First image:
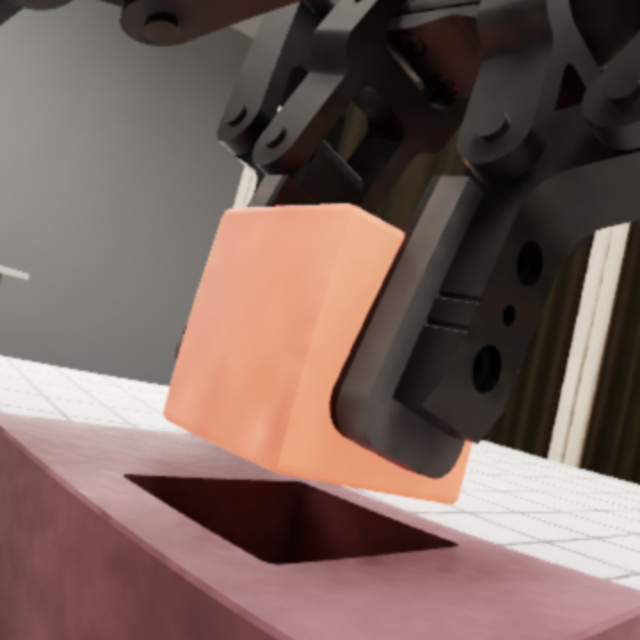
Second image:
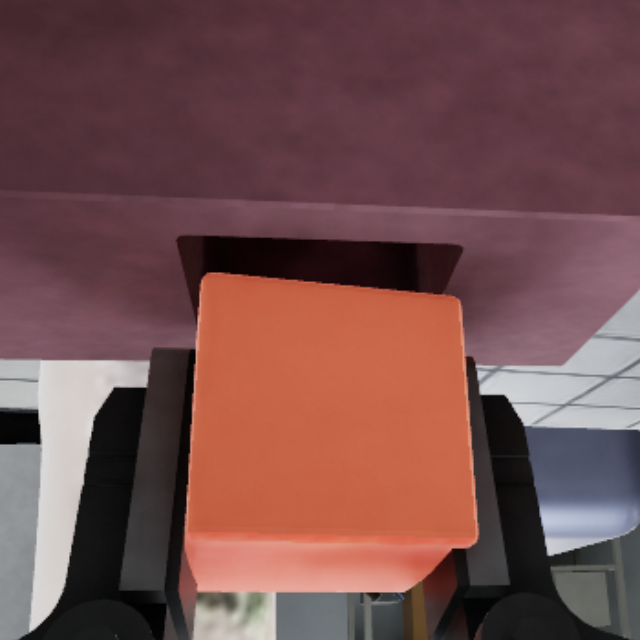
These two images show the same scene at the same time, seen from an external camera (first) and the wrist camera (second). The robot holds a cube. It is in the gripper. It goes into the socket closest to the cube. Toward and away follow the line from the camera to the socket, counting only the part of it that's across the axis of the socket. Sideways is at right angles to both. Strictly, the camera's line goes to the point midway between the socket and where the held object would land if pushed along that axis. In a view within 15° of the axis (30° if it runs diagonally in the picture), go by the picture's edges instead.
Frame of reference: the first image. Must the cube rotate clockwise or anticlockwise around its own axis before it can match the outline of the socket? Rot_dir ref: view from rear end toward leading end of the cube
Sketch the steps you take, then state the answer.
Across its leading end, its midline runs from [206, 442] to [386, 481]
Matched to the socket, that would run from [214, 445] to [378, 478]
So it's rolled about 7° clockwise
Answer: anticlockwise

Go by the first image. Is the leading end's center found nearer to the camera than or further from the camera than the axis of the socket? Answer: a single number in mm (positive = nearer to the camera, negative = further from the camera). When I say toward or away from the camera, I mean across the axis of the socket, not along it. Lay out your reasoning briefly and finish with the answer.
The first image: leading end at [304, 464], socket at [288, 513]
The second image: leading end at [316, 340], socket at [317, 298]
Let g be the gap along the axis, d the offset away from the first image's camera, and s the offset to the right in the first image
s ≈ 1.2 mm
In the first image it looks 7.9 mm out along the axis: 0.97 g + 0.23 d = 7.9
In the second image it looks -0.2 mm across the axis (right is positive): -0.7 d + 0.71 s = -0.2
Solving: g = 7.8 mm, d = 1.5 mm
Answer: -1.5

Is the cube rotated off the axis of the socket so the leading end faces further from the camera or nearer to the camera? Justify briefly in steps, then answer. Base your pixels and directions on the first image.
If it were straight, the cube would be seen about 80° from end-on
It's seen about 85° from end-on
Its rear end leans 85 - 80 = 5° further from the camera, so its leading end points nearer to the camera
Answer: nearer

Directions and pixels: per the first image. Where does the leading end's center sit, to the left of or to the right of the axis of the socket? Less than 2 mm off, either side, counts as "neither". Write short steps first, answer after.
Leading end at [304, 464], socket at [288, 513]
Gap along the axis ≈ 7.8 mm
Pushed straight in, it lands at [296, 513]
Its miss has a component of 7.4 px to the right
Scale that way ≈ 6.43 px/mm
Offset = 7.4 / 6.43 = 1.2 mm
Answer: neither

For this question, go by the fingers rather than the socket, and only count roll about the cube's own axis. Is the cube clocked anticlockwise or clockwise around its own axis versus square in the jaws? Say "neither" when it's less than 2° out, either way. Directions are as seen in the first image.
clockwise

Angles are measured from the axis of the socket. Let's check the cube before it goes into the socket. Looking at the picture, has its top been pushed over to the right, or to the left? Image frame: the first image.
Right

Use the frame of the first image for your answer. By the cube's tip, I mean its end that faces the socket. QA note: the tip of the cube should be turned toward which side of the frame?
Right
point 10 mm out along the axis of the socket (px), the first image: [299, 450]
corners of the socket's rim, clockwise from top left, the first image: [118, 473], [301, 481], [463, 545], [269, 565]
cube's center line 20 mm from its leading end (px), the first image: [338, 338]
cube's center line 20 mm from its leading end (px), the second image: [316, 465]
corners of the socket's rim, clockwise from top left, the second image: [174, 234], [466, 244], [419, 343], [200, 340]
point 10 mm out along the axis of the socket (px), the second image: [317, 358]
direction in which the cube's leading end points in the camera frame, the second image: [-0.04, -0.92, 0.38]
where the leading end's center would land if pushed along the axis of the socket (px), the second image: [315, 293]

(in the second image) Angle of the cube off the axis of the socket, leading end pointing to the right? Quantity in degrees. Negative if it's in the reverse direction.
0
